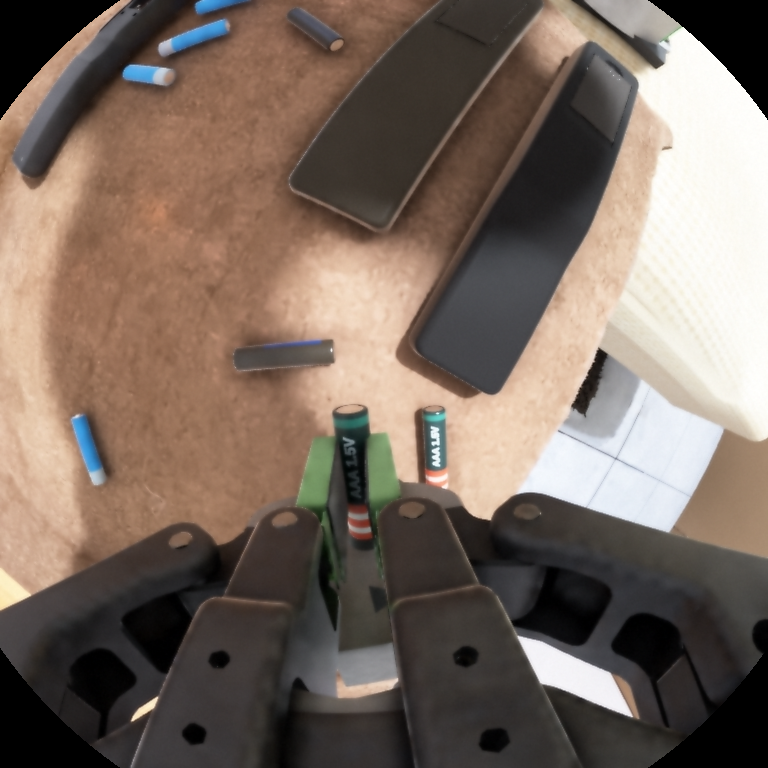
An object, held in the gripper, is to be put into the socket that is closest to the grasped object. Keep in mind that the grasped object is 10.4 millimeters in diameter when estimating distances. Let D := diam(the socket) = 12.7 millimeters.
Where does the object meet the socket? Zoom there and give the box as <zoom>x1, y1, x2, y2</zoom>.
<zoom>290, 410, 470, 590</zoom>
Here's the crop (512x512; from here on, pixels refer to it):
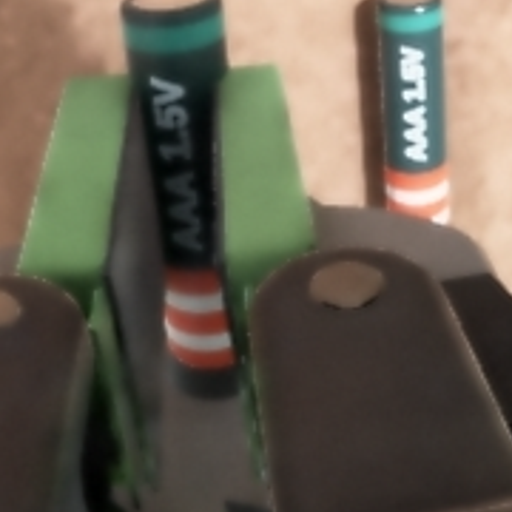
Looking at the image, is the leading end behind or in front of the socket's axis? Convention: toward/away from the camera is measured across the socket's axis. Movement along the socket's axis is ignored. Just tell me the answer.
in front
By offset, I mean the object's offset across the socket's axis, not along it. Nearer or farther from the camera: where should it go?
farther
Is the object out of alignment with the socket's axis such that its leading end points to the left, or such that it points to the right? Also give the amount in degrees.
0°
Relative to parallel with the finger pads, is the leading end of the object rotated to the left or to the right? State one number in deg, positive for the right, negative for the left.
0
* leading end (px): (214, 349)
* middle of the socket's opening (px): (217, 365)
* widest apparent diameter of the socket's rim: 103 px
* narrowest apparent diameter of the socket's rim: 66 px
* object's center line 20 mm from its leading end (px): (195, 208)
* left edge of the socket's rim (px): (166, 371)
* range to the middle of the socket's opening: 11.6 cm
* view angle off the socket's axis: 49°
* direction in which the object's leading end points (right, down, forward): [0.08, 0.97, 0.23]
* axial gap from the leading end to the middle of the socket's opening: 4.4 mm
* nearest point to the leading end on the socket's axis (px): (214, 338)
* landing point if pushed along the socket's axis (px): (218, 376)
